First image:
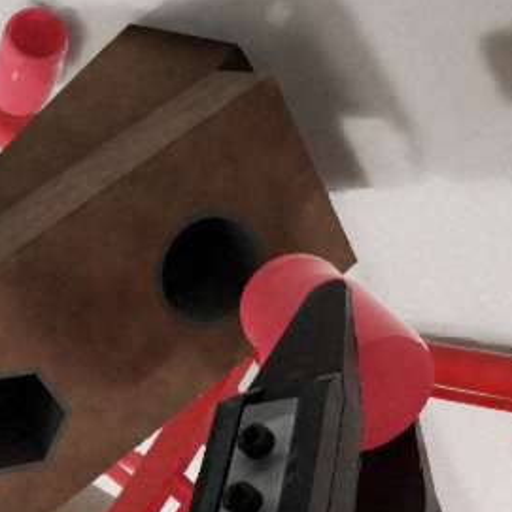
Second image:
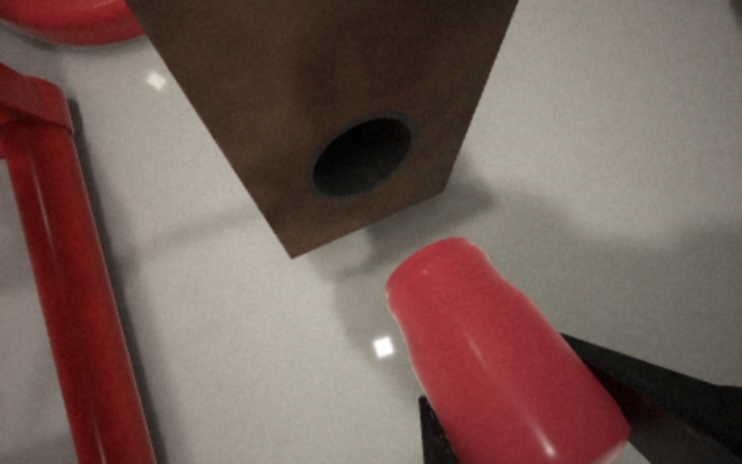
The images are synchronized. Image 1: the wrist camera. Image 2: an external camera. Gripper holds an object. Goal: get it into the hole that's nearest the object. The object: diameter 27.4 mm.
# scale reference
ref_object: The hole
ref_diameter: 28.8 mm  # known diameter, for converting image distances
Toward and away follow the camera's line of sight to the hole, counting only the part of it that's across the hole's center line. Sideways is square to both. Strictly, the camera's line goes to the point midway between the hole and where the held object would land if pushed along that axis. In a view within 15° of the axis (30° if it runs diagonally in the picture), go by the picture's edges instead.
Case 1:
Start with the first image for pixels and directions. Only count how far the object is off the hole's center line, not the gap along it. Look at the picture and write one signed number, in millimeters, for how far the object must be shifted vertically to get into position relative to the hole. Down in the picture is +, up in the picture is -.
+2 mm
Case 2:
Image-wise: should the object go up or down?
Down
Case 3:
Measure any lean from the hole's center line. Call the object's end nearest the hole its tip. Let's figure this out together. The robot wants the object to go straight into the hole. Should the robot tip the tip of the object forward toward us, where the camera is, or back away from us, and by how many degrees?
Forward toward us, 5 degrees.
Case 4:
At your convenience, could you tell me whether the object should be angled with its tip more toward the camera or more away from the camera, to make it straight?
Toward
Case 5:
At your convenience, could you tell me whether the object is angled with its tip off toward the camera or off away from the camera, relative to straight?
Away
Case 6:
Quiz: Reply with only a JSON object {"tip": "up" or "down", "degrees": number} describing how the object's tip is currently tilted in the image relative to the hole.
{"tip": "up", "degrees": 14}
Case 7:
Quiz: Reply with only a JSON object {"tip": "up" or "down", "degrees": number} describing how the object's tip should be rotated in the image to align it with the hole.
{"tip": "down", "degrees": 14}
